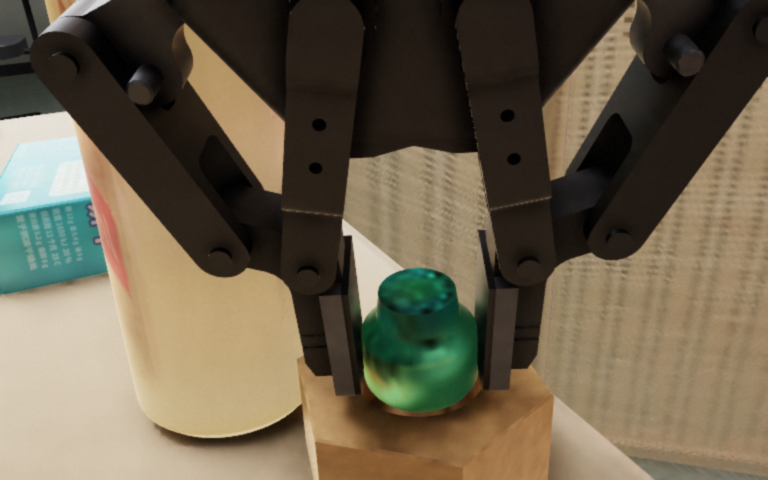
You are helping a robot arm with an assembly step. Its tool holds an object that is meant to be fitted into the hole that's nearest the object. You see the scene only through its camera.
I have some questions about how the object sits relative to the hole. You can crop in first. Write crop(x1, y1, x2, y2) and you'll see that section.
crop(330, 230, 550, 450)
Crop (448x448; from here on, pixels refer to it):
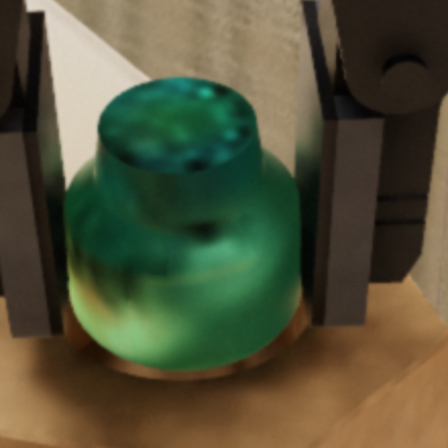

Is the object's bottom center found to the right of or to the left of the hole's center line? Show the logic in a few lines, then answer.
Bottom at x=185, y=287, hole at x=180, y=294
Gap along the axis ≈ 2.4 mm
Pushed straight in, it lands at x=185, y=302
Its miss has a component of 4.9 px right
Scale that way ≈ 7.26 px/mm
Offset = 4.9 / 7.26 = 0.7 mm
Answer: right

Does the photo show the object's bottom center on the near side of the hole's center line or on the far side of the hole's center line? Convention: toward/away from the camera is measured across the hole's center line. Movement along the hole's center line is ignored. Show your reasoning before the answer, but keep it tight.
Bottom at x=185, y=287, hole at x=180, y=294
Gap along the axis ≈ 2.4 mm
Pushed straight in, it lands at x=185, y=302
Its miss has a component of 7.8 px to the near side
Scale that way ≈ 4.35 px/mm
Offset = 7.8 / 4.35 = 1.8 mm
Answer: near side

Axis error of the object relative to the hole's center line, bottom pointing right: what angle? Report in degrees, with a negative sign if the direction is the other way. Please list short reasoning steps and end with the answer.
Bottom at x=185, y=287
20 mm back along its center line: x=178, y=173
If it were straight, that would be at x=182, y=161
The difference has a component of 4.1 px left
At about 7.72 px/mm, that's 4.1 / 7.72 = 0.5 mm
Its upper end leans asin(0.5 / 20) = 1° that way, so its bottom points right
Answer: +1

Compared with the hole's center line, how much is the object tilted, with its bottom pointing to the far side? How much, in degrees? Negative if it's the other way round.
+8

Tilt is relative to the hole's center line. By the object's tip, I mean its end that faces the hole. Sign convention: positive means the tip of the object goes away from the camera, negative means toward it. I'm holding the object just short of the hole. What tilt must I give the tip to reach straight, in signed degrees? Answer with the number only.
-8
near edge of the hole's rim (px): x=182, y=380
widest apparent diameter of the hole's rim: 263 px
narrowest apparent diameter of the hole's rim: 156 px
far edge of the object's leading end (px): x=183, y=211
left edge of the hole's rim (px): x=49, y=296
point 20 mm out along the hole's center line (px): x=177, y=170
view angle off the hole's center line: 54 deg
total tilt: 8 deg
